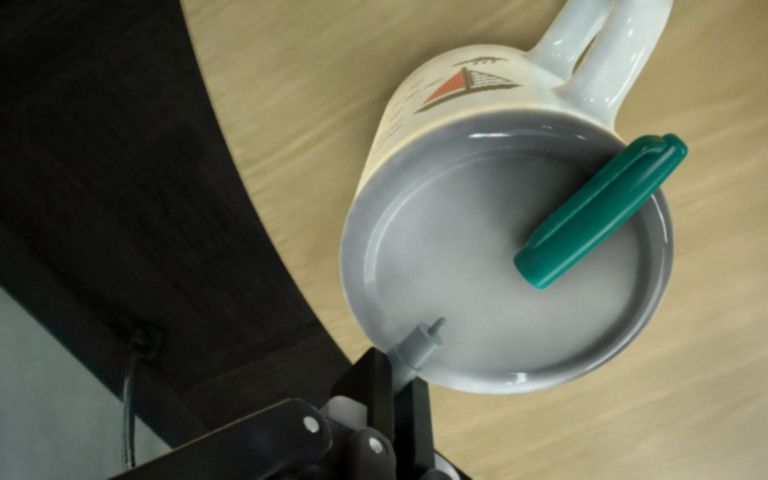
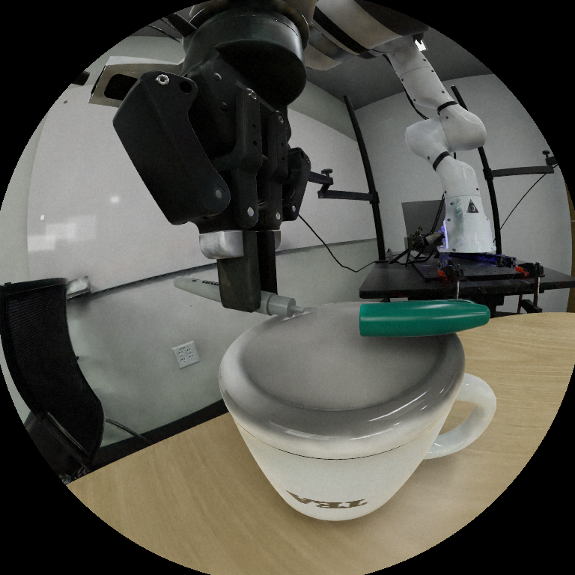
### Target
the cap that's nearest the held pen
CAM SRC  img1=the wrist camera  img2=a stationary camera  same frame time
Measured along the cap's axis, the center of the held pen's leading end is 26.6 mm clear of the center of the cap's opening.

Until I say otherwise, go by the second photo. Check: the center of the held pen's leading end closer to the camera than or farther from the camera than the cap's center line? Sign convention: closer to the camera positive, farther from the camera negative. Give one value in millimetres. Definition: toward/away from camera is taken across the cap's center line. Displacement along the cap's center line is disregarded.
-6.5
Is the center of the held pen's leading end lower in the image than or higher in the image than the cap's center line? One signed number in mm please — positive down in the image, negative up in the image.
-4.0
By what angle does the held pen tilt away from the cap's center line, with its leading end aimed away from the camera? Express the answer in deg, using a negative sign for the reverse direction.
+3
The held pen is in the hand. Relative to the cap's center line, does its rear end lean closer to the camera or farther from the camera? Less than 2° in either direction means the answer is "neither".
Closer
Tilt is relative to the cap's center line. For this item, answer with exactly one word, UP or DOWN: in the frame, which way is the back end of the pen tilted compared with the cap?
UP
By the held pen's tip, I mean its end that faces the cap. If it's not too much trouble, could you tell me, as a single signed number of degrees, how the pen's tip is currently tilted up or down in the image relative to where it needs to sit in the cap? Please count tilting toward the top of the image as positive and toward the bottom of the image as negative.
-11°
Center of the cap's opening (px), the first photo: [528, 272]
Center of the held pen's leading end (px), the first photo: [445, 318]
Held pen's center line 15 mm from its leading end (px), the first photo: [412, 353]
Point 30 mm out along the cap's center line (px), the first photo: [456, 335]
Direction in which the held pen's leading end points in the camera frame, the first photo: [0.63, -0.73, -0.26]
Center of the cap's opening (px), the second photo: [361, 320]
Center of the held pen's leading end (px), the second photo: [304, 310]
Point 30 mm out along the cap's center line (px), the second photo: [291, 319]
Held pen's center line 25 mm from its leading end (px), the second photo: [259, 301]
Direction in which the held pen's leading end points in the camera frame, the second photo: [0.88, 0.15, -0.44]
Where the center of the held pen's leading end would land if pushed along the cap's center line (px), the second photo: [363, 310]
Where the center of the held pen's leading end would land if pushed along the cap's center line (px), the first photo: [509, 260]
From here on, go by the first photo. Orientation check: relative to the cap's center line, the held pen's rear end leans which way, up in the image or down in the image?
Down
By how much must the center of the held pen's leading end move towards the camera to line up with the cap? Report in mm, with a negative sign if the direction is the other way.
-4.9
